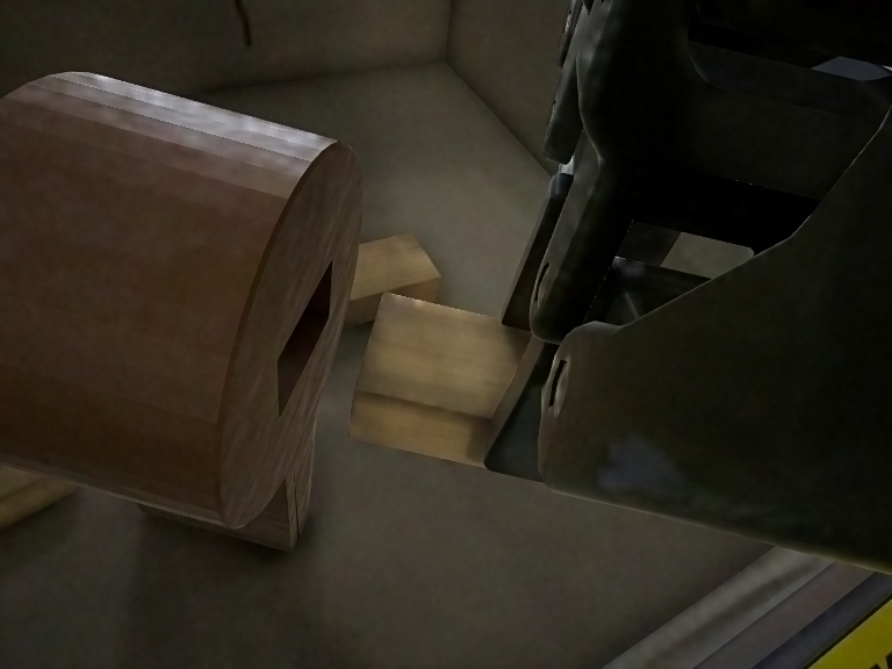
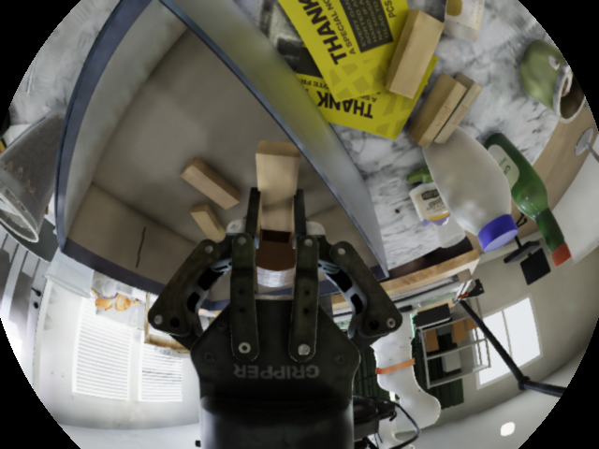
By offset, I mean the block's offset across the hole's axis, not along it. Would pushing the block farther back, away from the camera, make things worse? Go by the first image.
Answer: Yes

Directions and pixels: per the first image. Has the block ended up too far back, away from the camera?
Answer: Yes

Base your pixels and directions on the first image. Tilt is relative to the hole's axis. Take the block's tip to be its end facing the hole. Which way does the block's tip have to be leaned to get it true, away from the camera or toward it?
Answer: Away

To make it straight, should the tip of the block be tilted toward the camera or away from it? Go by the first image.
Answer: The tip should be tilted 3° away from the camera.

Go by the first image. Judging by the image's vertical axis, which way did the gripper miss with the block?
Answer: Down

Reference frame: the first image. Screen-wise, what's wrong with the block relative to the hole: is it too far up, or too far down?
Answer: It's too far down on the screen.

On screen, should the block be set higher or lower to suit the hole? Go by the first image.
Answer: higher

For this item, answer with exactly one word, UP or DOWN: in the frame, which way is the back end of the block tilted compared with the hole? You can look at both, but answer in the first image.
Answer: UP
